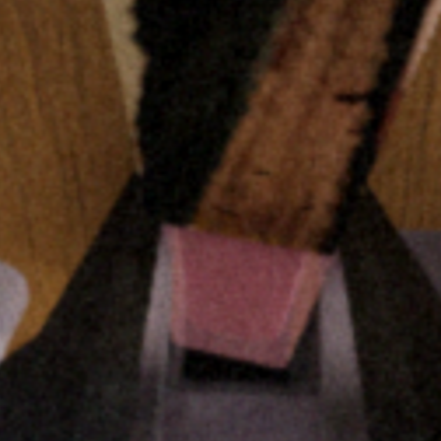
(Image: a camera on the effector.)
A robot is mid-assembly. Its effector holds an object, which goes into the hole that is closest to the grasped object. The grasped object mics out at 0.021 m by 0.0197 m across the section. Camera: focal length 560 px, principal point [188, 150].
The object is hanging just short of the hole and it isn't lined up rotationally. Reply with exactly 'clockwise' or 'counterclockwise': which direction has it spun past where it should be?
clockwise

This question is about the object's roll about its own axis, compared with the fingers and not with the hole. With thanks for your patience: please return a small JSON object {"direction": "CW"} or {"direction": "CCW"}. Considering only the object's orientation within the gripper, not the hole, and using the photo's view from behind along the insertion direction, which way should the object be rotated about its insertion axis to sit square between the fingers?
{"direction": "CCW"}

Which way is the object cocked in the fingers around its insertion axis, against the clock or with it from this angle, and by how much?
With the clock, 10°
